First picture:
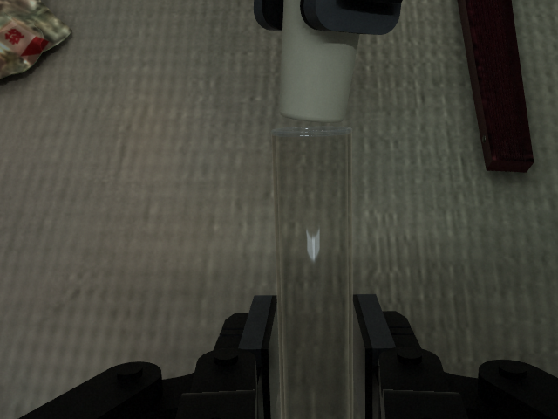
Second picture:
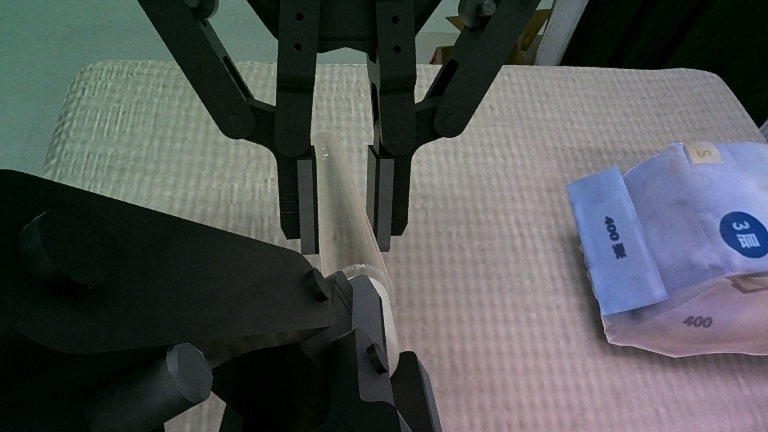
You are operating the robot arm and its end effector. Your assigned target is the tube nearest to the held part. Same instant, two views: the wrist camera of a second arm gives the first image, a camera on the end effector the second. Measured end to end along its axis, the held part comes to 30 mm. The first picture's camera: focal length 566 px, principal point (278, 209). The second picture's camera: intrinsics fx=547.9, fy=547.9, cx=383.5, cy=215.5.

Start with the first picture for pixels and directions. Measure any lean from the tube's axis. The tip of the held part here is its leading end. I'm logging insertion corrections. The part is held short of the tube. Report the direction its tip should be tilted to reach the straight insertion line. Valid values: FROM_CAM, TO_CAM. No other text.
TO_CAM

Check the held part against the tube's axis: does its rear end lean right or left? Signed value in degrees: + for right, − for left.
+7

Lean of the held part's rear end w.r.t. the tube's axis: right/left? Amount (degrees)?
right, 7 degrees
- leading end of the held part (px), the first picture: (311, 119)
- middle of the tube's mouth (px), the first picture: (311, 128)
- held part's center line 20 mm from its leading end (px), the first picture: (320, 35)
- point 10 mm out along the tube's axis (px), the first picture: (310, 87)
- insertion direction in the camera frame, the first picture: [0.03, 0.98, 0.20]
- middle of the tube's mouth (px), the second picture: (359, 296)
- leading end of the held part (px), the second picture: (360, 300)
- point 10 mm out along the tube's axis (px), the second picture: (363, 314)
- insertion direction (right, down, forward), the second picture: [-0.15, -0.34, 0.93]
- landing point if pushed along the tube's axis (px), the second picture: (359, 296)
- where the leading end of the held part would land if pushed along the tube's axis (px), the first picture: (311, 128)

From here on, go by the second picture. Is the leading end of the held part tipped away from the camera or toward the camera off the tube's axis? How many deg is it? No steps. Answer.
away, 4 degrees

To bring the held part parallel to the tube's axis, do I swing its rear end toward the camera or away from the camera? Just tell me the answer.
away
